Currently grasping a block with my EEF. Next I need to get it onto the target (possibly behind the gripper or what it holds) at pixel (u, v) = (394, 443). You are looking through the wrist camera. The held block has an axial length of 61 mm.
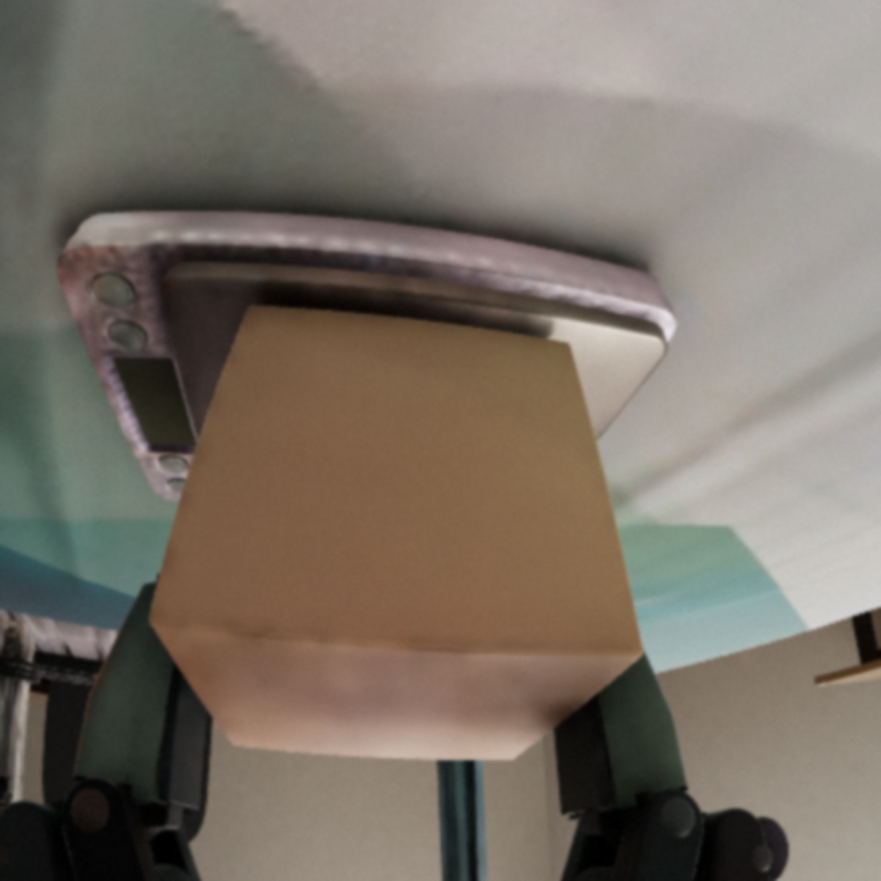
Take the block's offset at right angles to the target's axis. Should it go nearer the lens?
No
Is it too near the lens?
Yes
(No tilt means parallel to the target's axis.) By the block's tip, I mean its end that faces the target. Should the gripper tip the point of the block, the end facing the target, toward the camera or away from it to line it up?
Toward the camera
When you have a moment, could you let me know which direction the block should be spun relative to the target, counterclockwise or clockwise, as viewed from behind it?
Clockwise
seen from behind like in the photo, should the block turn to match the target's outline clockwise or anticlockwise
clockwise
